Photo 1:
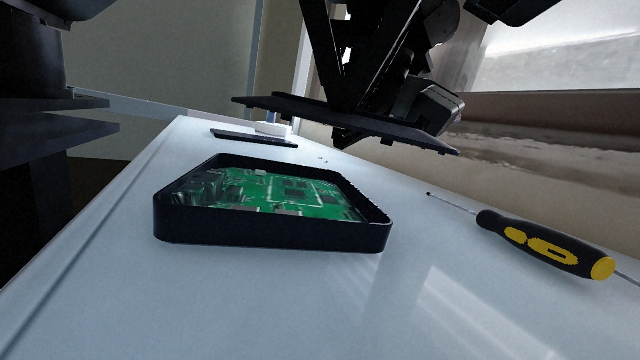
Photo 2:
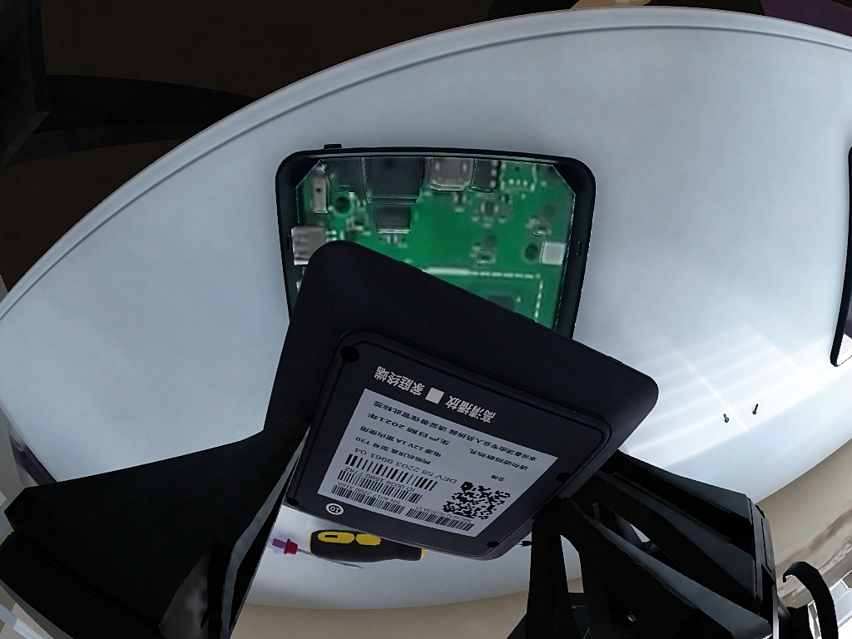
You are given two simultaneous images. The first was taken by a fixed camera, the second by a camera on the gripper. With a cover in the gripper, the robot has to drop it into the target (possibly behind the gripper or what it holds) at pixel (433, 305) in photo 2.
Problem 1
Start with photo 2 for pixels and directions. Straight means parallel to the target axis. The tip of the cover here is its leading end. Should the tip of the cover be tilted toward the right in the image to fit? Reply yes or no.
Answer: no
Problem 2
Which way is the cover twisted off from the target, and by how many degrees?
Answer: Clockwise, 23°
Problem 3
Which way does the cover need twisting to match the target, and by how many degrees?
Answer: Counterclockwise, 23°
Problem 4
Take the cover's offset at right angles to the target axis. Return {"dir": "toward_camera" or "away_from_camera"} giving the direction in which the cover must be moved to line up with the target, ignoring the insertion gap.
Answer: {"dir": "toward_camera"}
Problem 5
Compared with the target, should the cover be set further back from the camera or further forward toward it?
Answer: Further forward
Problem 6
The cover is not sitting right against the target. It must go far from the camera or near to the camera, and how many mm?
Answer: Near to the camera, by 33.1 mm.
